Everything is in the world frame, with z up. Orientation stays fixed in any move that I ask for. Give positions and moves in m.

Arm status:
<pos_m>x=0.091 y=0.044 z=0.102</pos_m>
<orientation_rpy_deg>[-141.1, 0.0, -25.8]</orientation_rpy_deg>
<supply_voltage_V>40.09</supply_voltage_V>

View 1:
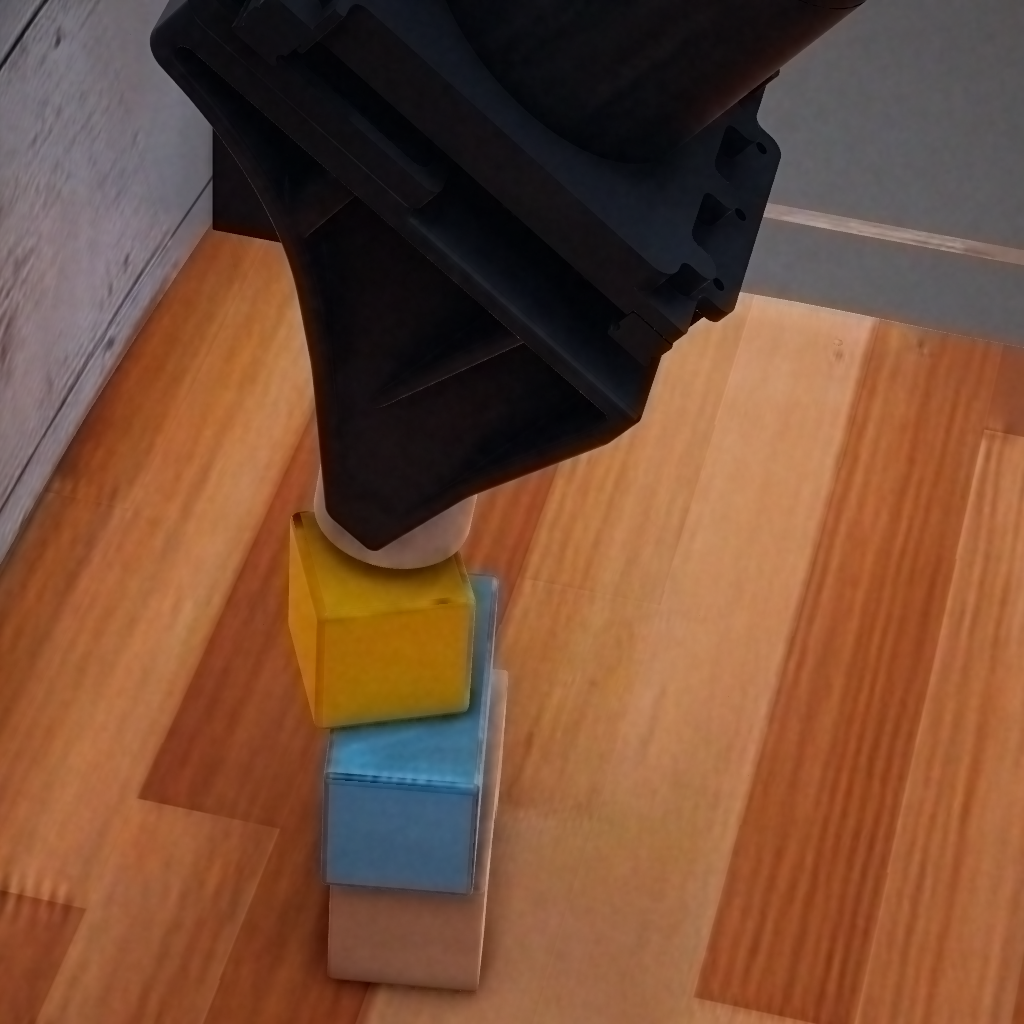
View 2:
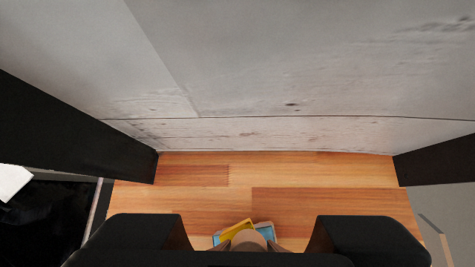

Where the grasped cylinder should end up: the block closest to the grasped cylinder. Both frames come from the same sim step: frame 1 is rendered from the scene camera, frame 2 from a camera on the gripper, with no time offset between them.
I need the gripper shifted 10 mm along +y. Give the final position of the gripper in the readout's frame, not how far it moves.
x=0.091 y=0.054 z=0.102

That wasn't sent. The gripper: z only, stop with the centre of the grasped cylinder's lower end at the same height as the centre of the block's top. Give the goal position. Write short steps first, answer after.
Now at x=0.091 y=0.044 z=0.102
Move by x=0.000 y=0.000 z=-0.004
x: 0.091 + 0.000 = 0.091
y: 0.044 + 0.000 = 0.044
z: 0.102 - 0.004 = 0.098
Final answer: x=0.091 y=0.044 z=0.098

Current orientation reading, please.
[-141.1, 0.0, -25.8]
